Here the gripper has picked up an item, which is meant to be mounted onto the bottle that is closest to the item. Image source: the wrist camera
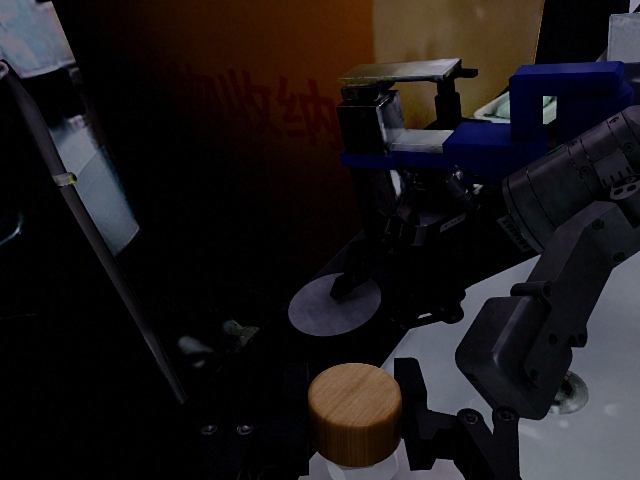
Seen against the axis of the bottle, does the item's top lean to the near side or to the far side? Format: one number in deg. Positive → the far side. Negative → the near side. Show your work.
If it were straight, the item would be seen about 38° from end-on
It's seen about 45° from end-on
Its top leans 45 - 38 = 7° to the far side, so its leading end points to the near side
Answer: 7
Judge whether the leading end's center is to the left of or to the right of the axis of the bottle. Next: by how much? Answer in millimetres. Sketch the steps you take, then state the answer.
Leading end at (355, 431), bottle at (356, 437)
Gap along the axis ≈ 3.5 mm
Pushed straight on, it lands at (357, 437)
Its miss has a component of 0.8 px right
Scale that way ≈ 3.04 px/mm
Offset = 0.8 / 3.04 = 0.3 mm
Answer: 0.3 mm right
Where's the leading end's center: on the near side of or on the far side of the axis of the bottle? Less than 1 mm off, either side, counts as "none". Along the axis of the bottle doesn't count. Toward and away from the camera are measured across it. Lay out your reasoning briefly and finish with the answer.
Leading end at (355, 431), bottle at (356, 437)
Gap along the axis ≈ 3.5 mm
Pushed straight on, it lands at (357, 437)
Its miss has a component of 0.7 px to the near side
Scale that way ≈ 2.59 px/mm
Offset = 0.7 / 2.59 = 0.3 mm
Answer: none
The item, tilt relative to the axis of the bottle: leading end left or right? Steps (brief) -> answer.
Leading end at (355, 431)
10 mm back along its center line: (354, 407)
If it were straight, that would be at (349, 411)
The difference has a component of 6.5 px right
At about 3.16 px/mm, that's 6.5 / 3.16 = 2.1 mm
Its top leans asin(2.1 / 10) = 12° that way, so its leading end points left
Answer: Left
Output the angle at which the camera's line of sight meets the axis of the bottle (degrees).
37
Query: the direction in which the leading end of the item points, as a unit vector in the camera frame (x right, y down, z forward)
[0.05, 0.91, 0.41]
